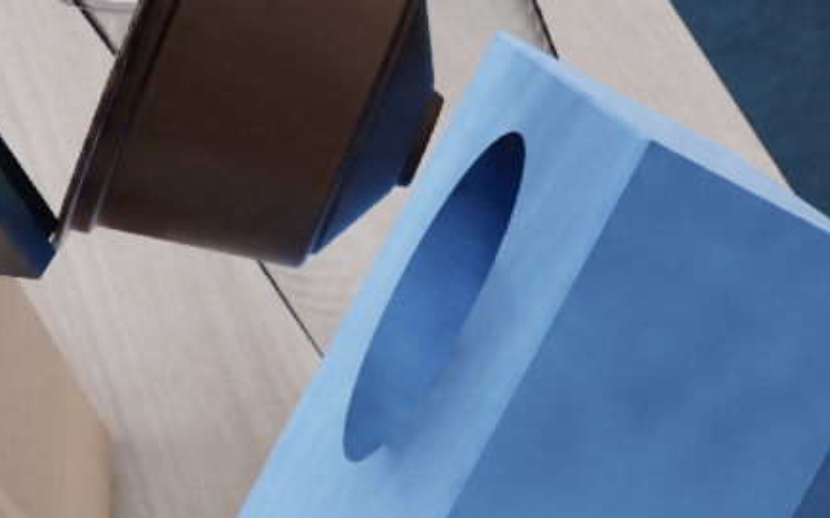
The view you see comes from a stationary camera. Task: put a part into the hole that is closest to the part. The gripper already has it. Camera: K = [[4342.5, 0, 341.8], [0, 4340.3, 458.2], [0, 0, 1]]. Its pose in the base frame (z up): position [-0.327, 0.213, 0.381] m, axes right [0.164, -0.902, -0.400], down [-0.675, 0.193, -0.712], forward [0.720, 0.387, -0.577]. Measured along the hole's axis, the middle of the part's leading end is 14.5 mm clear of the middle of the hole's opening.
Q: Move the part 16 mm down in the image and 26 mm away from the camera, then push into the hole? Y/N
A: No. Tilt the part's back end 5.2° up in the image and 9.6° towards the camera, pivoting on its leading end. Then make that move, and guide it straight in.
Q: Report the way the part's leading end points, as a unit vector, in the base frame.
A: [-0.07, -0.75, -0.66]
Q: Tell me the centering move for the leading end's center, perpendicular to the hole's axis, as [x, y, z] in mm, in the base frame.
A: [10.5, 22.6, -18.0]
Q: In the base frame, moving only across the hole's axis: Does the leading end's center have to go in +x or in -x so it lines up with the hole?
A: +x
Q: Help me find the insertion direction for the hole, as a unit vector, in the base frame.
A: [0.00, -0.62, -0.78]
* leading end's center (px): [427, 142]
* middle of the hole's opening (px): [432, 296]
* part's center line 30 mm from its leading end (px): [182, 43]
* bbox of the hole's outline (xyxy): [343, 132, 524, 462]
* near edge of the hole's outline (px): [467, 317]
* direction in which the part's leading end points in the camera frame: [0.93, 0.37, 0.04]
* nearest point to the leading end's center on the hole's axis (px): [327, 242]
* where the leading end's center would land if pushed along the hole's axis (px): [537, 200]
